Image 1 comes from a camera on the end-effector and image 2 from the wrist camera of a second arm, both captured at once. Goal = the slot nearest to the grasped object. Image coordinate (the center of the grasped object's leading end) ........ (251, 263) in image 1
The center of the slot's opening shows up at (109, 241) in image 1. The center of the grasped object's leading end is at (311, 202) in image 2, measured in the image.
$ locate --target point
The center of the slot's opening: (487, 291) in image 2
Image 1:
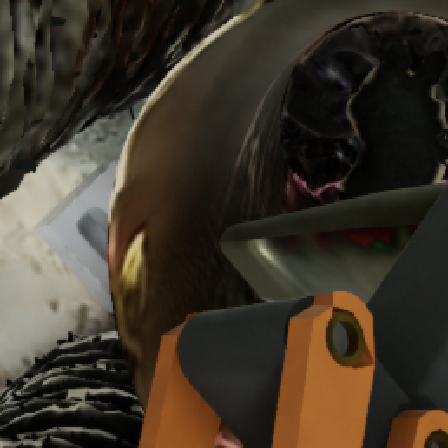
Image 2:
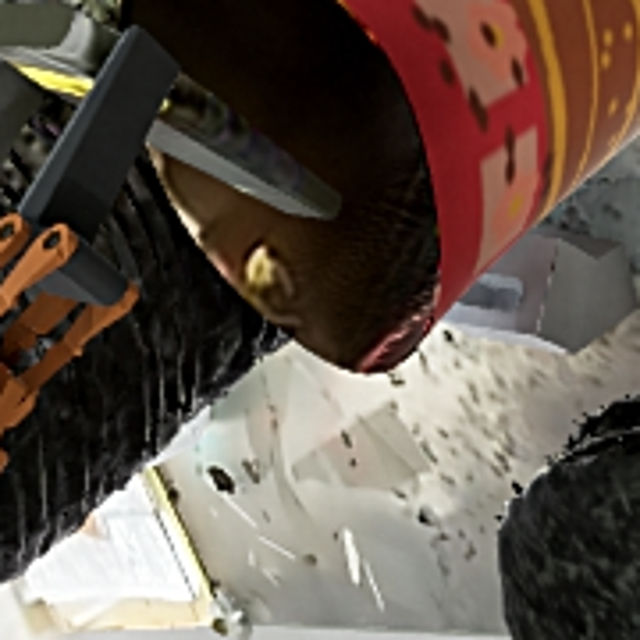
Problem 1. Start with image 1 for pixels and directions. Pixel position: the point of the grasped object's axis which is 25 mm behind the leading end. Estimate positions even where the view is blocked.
(295, 265)
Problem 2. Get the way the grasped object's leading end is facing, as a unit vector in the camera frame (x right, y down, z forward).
[-0.49, 0.17, 0.85]
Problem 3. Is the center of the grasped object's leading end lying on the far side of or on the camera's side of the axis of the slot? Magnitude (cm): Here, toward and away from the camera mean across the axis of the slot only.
0.65 cm to the far side
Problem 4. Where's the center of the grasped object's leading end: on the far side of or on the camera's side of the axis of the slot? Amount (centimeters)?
0.65 cm to the far side
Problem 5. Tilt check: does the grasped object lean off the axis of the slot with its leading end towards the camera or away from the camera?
towards
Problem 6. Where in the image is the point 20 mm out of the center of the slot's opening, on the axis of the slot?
(122, 240)
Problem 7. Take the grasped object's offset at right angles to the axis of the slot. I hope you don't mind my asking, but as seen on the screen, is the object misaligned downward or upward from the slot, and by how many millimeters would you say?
Downward, 10.8 mm
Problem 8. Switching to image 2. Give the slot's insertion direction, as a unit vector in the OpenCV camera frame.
[0.58, 0.40, 0.72]
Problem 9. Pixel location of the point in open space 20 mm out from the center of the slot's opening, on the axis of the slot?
(461, 278)
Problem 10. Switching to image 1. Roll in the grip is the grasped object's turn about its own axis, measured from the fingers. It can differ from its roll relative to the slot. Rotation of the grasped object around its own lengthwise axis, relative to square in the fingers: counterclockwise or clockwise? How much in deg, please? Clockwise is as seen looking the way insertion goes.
1 degree counterclockwise
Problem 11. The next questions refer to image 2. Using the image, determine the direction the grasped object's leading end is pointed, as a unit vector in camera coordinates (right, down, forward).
[0.50, 0.44, 0.75]
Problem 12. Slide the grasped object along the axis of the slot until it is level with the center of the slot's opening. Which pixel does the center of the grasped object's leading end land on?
(509, 299)
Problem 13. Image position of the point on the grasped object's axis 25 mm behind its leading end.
(272, 178)
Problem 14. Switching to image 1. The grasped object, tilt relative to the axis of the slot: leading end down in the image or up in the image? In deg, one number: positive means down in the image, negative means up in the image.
-2
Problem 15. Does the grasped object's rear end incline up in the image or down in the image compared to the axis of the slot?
down
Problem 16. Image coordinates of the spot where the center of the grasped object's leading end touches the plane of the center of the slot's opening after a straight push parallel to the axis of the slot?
(123, 264)
